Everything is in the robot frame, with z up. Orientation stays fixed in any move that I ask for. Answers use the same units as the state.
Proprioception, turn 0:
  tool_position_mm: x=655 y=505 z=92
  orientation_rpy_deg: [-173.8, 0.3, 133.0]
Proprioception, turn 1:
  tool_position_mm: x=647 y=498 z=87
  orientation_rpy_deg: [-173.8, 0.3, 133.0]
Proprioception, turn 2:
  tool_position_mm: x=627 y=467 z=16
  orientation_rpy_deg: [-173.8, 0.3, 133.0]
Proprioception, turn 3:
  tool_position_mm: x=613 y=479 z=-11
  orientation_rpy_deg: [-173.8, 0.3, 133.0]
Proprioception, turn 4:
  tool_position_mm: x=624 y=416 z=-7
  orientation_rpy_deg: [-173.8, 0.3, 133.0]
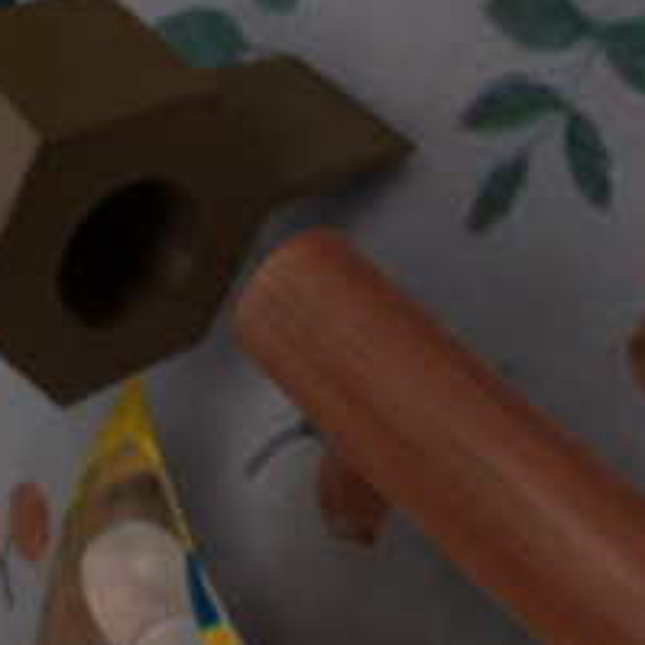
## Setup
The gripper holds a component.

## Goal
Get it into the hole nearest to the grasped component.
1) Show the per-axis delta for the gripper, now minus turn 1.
x=-23 y=-82 z=-94
